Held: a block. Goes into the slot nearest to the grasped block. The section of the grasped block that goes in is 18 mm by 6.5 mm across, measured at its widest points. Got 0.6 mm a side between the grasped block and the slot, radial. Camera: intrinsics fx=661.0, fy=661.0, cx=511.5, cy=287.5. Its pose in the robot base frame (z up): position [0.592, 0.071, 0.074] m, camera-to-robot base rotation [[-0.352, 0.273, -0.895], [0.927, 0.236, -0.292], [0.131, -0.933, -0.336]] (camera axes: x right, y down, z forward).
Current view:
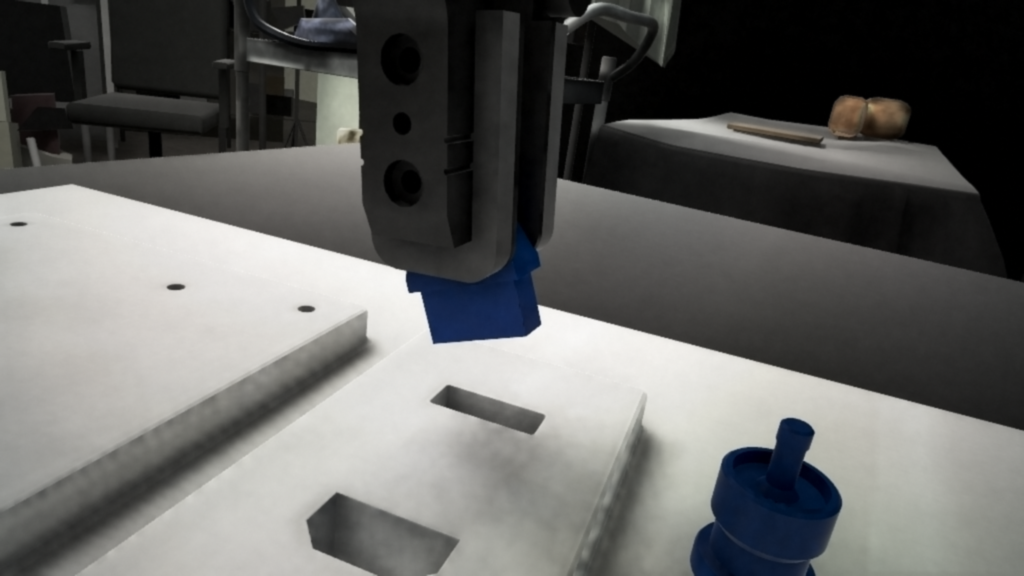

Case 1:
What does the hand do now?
Swing the block's back end 20° to the right and 9° nearer to the camera, pivoting on its lower end. Twist it 5° anticlockwise, as seen from its back end. Shift the block 2.0 mm to the right. Then slide it straight in.
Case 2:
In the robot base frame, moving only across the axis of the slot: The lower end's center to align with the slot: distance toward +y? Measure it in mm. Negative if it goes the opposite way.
1.9
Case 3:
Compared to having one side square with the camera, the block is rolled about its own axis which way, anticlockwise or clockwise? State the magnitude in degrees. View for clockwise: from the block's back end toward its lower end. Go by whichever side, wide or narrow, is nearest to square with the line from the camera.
31° clockwise
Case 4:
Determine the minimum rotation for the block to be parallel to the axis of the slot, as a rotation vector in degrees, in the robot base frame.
[-22, 2, 0]
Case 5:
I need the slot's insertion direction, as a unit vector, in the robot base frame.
[0.00, 0.00, -1.00]
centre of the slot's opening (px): [488, 408]
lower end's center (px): [486, 334]
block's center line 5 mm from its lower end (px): [480, 306]
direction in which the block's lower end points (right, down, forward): [0.21, 0.96, 0.18]
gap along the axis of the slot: 13.9 mm
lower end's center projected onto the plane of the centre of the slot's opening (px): [477, 405]
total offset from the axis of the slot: 2.0 mm
